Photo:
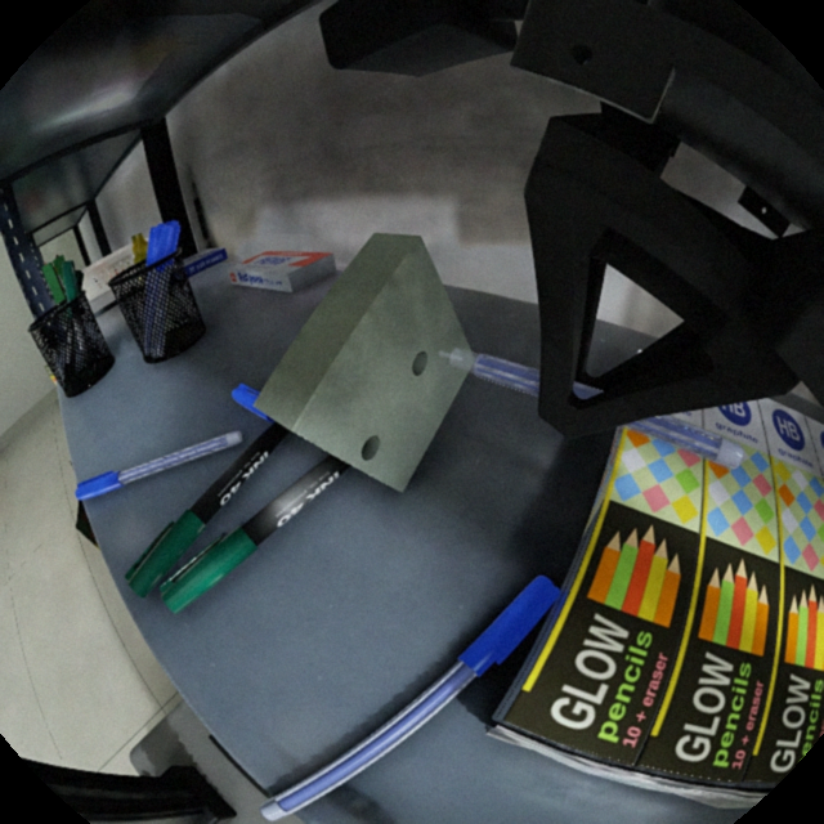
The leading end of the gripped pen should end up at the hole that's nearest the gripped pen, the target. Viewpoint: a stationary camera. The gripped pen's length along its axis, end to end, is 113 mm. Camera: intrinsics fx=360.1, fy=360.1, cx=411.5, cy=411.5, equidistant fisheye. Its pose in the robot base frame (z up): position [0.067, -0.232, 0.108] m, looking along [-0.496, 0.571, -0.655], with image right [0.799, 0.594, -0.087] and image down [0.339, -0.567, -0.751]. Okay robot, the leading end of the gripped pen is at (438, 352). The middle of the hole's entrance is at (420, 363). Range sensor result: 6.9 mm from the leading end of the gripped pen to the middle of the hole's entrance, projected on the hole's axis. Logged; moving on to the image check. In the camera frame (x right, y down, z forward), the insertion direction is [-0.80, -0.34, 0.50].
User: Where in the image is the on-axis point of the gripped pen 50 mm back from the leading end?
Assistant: (561, 391)
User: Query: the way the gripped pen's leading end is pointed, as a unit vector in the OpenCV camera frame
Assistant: [-0.76, -0.32, 0.56]
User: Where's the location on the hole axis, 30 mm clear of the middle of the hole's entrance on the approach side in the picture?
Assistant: (487, 386)
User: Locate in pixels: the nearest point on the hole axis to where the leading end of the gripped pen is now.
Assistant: (434, 368)
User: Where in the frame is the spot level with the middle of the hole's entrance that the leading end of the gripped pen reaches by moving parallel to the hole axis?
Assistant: (424, 348)
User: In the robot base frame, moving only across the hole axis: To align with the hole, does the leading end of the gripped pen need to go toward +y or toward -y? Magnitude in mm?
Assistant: -y, 3.5 mm
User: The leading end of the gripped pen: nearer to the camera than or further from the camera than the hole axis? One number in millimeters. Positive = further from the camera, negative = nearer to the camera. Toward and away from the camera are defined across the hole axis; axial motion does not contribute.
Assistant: -0.6
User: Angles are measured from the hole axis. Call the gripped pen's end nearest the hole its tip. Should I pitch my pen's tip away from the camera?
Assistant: No.
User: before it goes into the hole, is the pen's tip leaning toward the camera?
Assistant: no
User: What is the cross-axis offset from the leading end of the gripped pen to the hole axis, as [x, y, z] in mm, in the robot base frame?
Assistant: [0.0, -3.5, -5.3]
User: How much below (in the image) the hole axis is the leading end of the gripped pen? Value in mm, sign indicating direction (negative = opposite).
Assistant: -6.4
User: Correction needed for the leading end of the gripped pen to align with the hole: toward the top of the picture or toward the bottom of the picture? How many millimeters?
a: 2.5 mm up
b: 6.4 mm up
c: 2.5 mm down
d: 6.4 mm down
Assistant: d
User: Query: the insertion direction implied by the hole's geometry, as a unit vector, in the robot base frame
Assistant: [-1.00, 0.00, 0.00]
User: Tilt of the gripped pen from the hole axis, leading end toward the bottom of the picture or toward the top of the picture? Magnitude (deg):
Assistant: down, 1°
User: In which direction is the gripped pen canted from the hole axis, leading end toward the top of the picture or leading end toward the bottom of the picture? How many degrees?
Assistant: down, 1°
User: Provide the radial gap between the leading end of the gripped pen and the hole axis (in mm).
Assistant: 6.4 mm
